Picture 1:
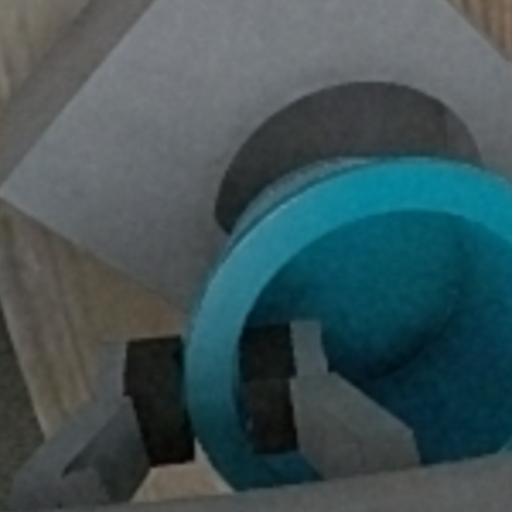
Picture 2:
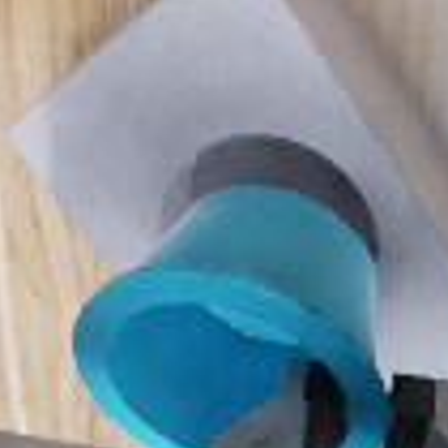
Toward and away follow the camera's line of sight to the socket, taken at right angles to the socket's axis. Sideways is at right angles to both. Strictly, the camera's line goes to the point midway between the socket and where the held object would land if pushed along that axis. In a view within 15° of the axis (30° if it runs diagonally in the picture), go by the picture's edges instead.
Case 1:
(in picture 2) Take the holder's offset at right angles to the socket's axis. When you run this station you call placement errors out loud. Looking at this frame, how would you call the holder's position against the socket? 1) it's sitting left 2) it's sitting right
2
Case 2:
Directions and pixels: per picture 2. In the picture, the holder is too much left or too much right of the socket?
Too much right
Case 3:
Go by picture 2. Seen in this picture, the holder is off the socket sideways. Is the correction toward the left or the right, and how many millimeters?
Toward the left, 5.6 mm
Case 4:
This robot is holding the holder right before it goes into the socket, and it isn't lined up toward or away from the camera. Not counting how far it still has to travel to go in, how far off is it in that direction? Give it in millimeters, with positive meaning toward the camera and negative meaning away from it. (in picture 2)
+6.3 mm
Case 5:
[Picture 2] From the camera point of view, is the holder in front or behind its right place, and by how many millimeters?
In front, 6.3 mm
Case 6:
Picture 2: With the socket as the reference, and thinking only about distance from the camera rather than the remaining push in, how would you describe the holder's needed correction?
Further from the camera
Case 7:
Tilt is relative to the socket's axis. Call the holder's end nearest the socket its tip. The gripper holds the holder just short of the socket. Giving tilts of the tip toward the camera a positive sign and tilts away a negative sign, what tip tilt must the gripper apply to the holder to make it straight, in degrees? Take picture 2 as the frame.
-12.1°
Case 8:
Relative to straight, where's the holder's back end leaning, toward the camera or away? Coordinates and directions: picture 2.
It's leaning away from the camera.
